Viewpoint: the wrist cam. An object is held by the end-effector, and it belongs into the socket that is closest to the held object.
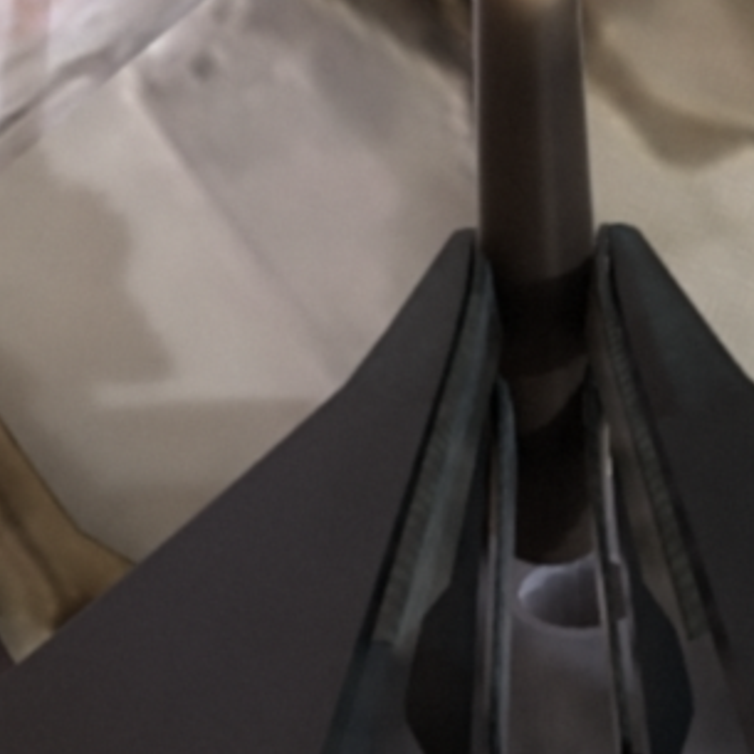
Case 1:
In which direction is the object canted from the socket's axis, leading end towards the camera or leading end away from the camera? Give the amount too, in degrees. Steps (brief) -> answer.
If it were straight, the object would be seen about 55° from end-on
It's seen about 43° from end-on
Its rear end leans 55 - 43 = 12° towards the camera, so its leading end points away from the camera
=> 12° away
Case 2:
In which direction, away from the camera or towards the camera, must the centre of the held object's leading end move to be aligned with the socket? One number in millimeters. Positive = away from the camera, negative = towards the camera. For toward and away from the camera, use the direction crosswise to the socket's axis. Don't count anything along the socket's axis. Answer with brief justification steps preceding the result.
Leading end at (550, 531), socket at (581, 591)
Gap along the axis ≈ 8.3 mm
Pushed straight in, it lands at (553, 582)
Its miss has a component of 10.0 px away from the camera
Scale that way ≈ 4.64 px/mm
Offset = 10.0 / 4.64 = 2.2 mm
=> -2.2
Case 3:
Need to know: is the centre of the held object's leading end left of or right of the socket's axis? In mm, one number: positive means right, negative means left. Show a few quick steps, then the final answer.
Leading end at (550, 531), socket at (581, 591)
Gap along the axis ≈ 8.3 mm
Pushed straight in, it lands at (553, 582)
Its miss has a component of 27.9 px left
Scale that way ≈ 8.03 px/mm
Offset = 27.9 / 8.03 = 3.5 mm
=> -3.5
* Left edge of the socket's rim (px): (519, 593)
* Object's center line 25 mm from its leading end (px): (542, 376)
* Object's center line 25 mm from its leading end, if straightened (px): (543, 352)
